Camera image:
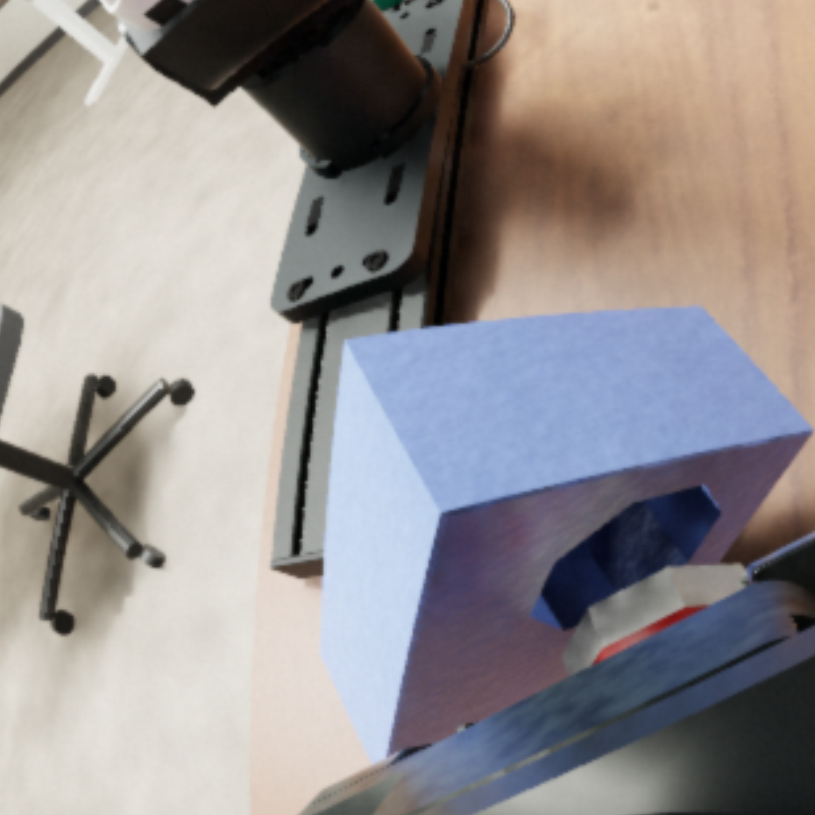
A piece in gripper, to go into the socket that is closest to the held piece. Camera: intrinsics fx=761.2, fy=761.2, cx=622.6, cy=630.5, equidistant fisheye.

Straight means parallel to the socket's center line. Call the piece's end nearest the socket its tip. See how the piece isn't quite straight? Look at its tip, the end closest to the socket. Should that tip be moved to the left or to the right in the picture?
Left
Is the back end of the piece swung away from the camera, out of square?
No
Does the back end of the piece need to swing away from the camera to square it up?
Yes
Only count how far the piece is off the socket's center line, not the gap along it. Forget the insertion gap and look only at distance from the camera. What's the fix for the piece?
Move it toward the camera.
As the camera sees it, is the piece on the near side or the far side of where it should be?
the far side
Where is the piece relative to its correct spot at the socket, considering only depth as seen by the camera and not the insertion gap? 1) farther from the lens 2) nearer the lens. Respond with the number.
1
